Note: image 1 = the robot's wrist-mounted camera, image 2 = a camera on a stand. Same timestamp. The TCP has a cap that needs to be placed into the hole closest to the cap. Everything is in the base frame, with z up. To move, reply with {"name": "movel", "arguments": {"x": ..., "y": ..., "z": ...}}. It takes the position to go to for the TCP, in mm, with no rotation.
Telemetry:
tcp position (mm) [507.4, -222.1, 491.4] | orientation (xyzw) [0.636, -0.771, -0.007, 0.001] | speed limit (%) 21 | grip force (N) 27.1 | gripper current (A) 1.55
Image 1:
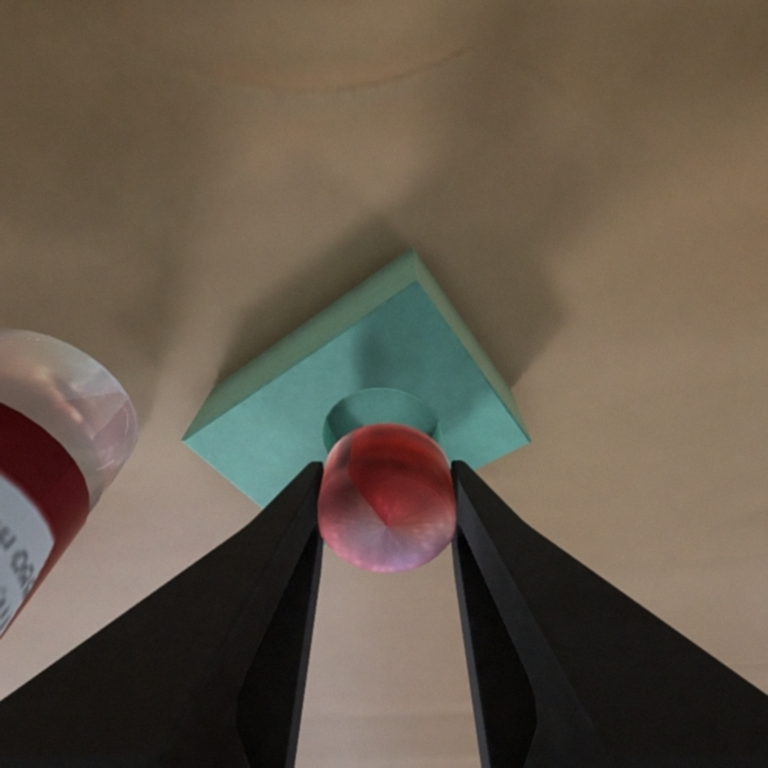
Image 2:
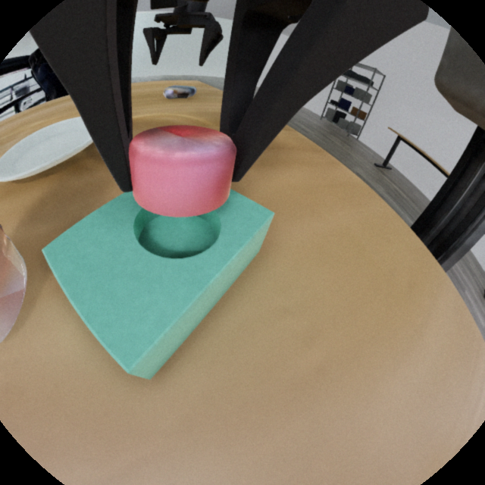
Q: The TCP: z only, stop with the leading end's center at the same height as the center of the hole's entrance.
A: {"name": "movel", "arguments": {"x": 507.4, "y": -222.1, "z": 475.4}}
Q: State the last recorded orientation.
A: [0.636, -0.771, -0.007, 0.001]
